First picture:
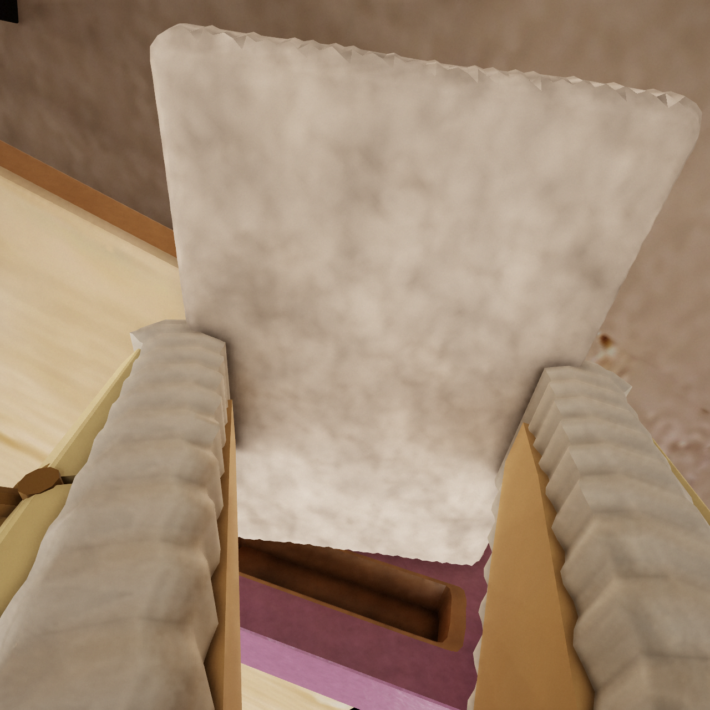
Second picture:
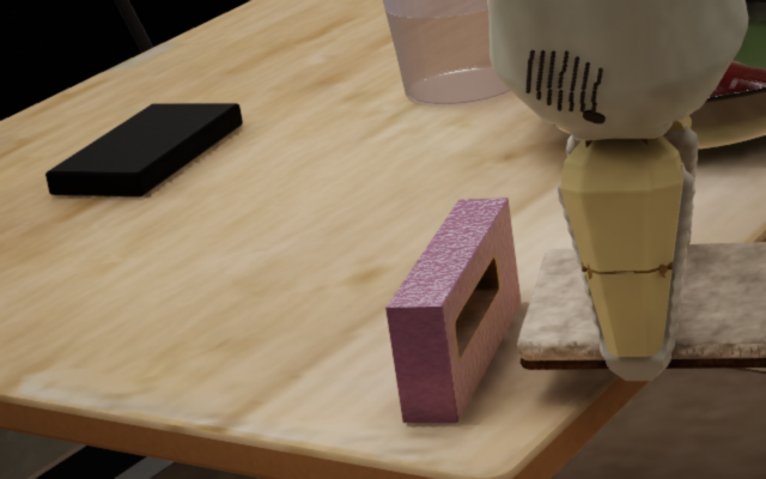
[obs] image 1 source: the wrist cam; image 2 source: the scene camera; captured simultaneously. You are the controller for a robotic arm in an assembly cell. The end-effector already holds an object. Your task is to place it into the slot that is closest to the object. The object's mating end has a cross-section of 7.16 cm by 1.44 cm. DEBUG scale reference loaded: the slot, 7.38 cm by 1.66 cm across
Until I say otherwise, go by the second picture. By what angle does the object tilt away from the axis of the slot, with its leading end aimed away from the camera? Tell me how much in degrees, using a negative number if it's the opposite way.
-1

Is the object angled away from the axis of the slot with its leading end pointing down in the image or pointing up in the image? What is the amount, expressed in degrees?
0°

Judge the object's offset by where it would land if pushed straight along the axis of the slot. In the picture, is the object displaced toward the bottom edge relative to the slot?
Yes

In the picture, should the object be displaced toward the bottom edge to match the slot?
No

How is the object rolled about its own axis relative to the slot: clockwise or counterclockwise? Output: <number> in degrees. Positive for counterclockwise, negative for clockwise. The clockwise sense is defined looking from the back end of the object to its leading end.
12

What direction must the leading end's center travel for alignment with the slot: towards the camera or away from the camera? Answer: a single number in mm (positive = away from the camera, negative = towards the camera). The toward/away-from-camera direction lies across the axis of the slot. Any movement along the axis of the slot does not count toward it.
2.0

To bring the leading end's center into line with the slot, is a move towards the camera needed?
no
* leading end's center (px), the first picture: x=348, y=531
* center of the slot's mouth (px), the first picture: x=332, y=575
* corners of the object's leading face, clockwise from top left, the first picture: x=234, y=497, x=466, y=524, x=475, y=569, x=218, y=539
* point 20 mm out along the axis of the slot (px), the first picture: x=338, y=538
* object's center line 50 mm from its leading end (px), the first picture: x=372, y=390
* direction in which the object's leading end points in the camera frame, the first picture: [-0.11, 0.84, 0.54]
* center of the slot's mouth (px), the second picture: x=477, y=305
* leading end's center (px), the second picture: x=530, y=307
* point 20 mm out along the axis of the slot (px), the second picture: x=523, y=304
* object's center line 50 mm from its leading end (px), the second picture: x=648, y=305
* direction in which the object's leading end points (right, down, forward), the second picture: [-0.95, 0.03, 0.30]
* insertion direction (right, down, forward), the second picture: [-0.95, 0.03, 0.31]
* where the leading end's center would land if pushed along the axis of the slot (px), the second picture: x=476, y=308
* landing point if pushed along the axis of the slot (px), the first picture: x=340, y=575

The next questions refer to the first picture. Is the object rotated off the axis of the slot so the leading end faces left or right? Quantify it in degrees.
right, 1°
